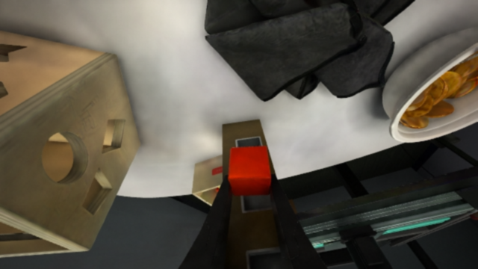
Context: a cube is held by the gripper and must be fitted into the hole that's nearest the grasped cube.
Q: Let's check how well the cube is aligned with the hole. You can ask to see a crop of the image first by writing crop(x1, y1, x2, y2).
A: crop(190, 130, 290, 230)
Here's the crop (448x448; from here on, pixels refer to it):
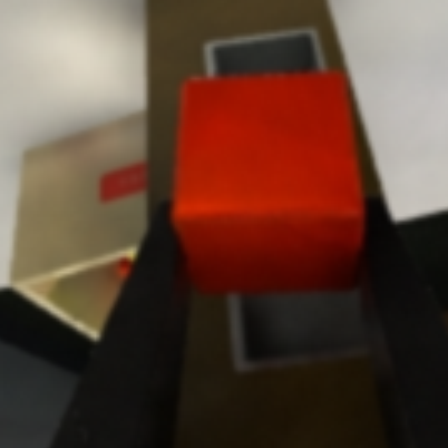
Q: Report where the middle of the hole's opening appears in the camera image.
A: (303, 283)
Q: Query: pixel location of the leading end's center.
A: (273, 222)
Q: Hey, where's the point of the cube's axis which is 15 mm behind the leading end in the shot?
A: (269, 181)
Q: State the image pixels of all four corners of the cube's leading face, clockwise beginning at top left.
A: (202, 162), (342, 157), (358, 293), (195, 296)
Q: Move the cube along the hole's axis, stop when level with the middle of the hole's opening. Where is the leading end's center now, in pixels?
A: (280, 287)
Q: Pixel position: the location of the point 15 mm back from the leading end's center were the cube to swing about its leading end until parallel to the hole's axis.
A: (269, 182)
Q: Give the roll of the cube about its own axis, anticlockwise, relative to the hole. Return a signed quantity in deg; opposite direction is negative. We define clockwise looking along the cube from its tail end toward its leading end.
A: -6
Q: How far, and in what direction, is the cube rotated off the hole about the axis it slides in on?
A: 6 degrees clockwise
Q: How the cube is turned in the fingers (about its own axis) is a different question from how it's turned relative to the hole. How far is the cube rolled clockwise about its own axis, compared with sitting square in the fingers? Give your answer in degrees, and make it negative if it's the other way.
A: 0
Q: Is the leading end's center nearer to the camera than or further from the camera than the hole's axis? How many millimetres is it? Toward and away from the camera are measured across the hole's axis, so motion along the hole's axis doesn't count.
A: 0.5 mm nearer
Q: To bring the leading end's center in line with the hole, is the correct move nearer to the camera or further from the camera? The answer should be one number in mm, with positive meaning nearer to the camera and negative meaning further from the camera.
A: -0.5
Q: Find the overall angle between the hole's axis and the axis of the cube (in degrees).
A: 0
